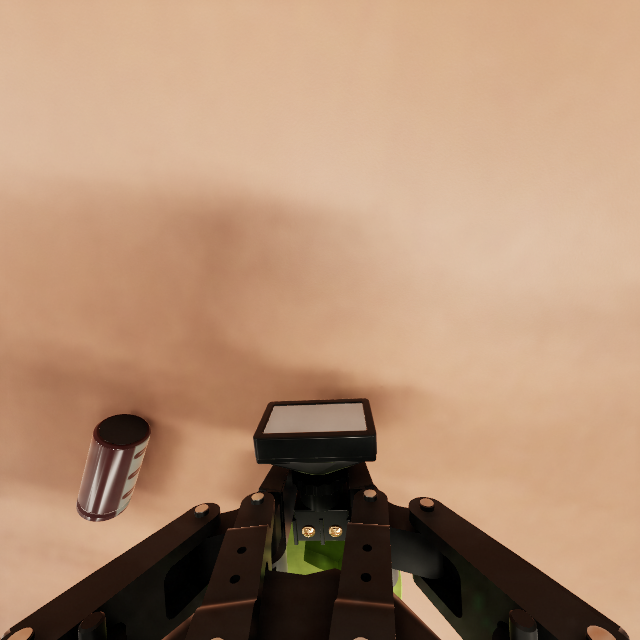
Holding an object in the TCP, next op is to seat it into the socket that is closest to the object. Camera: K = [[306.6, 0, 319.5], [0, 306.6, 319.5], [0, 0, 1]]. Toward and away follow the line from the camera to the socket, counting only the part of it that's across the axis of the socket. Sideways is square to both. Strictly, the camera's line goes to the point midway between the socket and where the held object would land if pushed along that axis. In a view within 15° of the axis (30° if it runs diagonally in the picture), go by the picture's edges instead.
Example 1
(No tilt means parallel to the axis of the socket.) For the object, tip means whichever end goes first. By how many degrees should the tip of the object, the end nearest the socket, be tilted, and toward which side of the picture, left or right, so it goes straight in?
26° to the left
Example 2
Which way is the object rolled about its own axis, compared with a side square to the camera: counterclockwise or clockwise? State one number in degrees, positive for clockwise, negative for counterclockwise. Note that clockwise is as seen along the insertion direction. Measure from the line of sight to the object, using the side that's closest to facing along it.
6
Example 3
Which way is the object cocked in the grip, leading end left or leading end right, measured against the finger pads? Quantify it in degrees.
0°
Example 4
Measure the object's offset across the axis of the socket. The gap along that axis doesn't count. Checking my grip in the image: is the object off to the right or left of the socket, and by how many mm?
Left, 8.3 mm
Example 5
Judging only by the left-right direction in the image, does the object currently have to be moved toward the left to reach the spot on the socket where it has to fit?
No
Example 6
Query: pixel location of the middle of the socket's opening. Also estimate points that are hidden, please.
(332, 544)
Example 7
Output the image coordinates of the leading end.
(324, 523)
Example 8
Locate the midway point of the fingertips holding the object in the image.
(321, 469)
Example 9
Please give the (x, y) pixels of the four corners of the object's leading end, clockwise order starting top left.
(300, 505), (349, 504), (352, 545), (294, 545)
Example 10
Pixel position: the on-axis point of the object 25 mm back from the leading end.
(320, 480)
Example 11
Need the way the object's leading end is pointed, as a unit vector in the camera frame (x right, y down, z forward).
[0.06, 0.98, 0.21]
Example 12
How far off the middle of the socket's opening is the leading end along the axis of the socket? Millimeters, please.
9.5 mm
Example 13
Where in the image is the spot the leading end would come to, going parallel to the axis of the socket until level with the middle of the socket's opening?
(316, 537)
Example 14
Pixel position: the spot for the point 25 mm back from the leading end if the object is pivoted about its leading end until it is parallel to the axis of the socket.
(344, 486)
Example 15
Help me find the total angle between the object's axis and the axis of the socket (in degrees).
27
